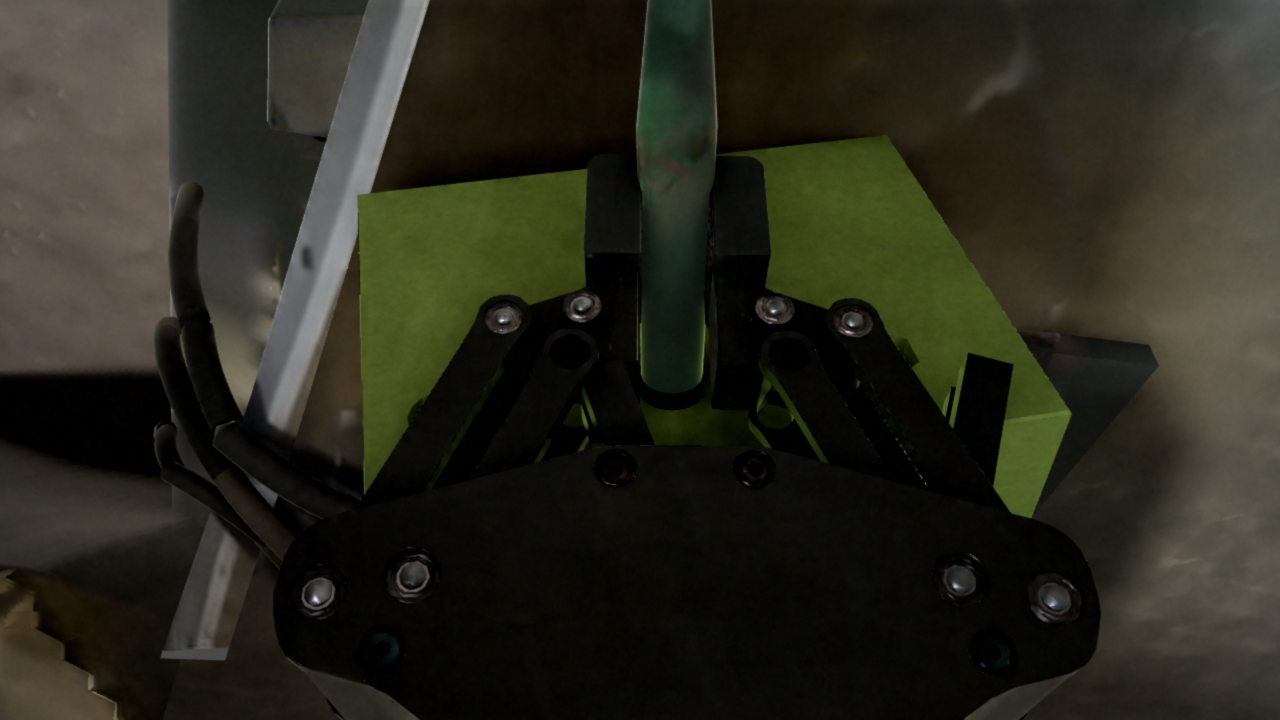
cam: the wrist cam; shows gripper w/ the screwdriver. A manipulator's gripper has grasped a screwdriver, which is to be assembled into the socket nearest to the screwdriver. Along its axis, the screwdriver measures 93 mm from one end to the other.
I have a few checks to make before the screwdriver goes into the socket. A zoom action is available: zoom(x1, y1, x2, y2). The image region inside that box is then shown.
zoom(530, 150, 810, 430)
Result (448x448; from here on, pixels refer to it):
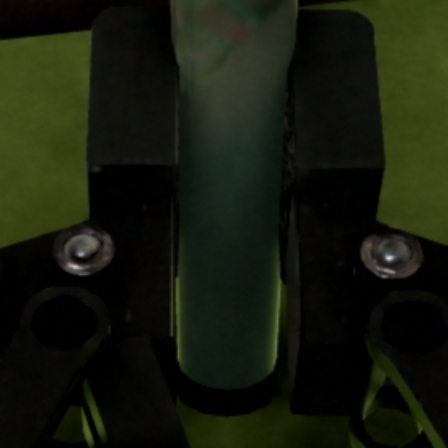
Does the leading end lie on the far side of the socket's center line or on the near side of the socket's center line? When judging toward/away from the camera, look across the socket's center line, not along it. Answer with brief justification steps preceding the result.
Leading end at (226, 365), socket at (225, 375)
Gap along the axis ≈ 0.7 mm
Pushed straight in, it lands at (226, 370)
Its miss has a component of 4.6 px to the far side
Scale that way ≈ 6.91 px/mm
Offset = 4.6 / 6.91 = 0.7 mm
Answer: Far side
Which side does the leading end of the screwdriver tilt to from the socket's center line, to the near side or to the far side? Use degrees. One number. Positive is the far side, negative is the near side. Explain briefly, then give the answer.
If it were straight, the screwdriver would be seen about 45° from end-on
It's seen about 51° from end-on
Its tail end leans 51 - 45 = 6° to the far side, so its leading end points to the near side
Answer: -6
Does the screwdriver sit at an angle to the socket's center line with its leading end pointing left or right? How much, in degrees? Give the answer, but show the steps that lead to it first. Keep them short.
Leading end at (226, 365)
30 mm back along its center line: (232, 112)
If it were straight, that would be at (232, 128)
The difference has a component of 1.0 px left
At about 11.02 px/mm, that's 1.0 / 11.02 = 0.1 mm
Its tail end leans asin(0.1 / 30) = 0° that way
Answer: 0 degrees
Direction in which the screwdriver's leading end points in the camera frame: [0.00, 0.78, 0.62]
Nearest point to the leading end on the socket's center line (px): (225, 370)
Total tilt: 5 degrees
